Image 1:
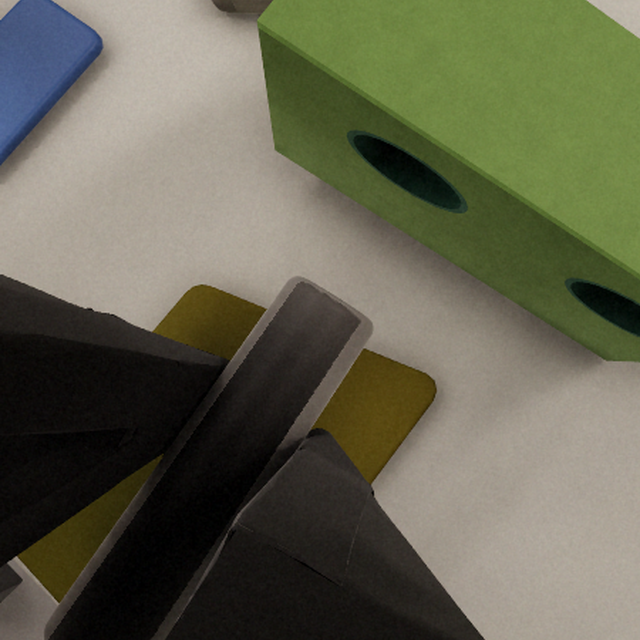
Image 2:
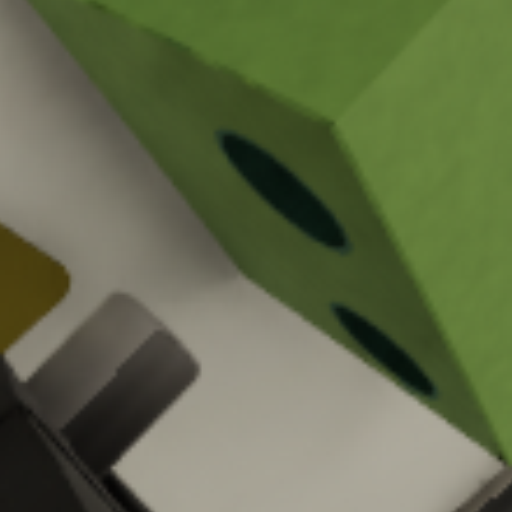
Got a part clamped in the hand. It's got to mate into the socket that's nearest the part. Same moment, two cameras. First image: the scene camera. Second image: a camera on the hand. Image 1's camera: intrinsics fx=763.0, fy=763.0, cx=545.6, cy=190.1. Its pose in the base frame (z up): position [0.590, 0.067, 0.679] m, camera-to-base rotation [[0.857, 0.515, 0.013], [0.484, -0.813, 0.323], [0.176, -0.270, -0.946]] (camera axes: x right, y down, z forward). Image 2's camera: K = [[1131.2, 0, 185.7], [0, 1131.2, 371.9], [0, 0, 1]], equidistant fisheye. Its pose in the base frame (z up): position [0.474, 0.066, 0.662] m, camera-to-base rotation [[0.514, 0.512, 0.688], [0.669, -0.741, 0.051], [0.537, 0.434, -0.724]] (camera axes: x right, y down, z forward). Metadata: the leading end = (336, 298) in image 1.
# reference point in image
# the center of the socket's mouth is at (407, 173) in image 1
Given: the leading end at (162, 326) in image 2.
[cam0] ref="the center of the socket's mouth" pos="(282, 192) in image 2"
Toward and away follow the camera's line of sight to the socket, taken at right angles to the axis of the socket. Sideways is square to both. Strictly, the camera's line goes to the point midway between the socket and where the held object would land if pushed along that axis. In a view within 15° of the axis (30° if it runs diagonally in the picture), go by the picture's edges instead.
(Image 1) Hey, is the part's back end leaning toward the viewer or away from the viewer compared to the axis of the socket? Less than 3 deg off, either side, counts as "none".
none
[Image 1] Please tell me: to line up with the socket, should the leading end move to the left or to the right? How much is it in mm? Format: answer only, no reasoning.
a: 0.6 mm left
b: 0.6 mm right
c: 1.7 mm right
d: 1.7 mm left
d
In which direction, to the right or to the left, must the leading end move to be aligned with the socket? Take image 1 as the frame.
Left
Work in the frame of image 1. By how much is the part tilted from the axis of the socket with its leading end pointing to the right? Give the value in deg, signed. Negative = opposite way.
0
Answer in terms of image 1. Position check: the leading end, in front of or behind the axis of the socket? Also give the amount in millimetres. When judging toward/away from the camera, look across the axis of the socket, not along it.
Behind, 1.2 mm
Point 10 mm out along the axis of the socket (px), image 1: (374, 221)
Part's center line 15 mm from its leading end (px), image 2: (83, 408)
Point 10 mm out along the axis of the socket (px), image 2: (232, 247)
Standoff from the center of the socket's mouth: 23.6 mm
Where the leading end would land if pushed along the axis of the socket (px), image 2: (281, 196)
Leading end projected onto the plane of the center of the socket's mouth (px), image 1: (415, 180)
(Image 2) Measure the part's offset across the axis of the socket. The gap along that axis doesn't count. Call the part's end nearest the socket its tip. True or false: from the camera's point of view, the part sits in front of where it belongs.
False
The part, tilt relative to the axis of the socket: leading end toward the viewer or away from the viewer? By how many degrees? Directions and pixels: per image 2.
Toward, 1 deg
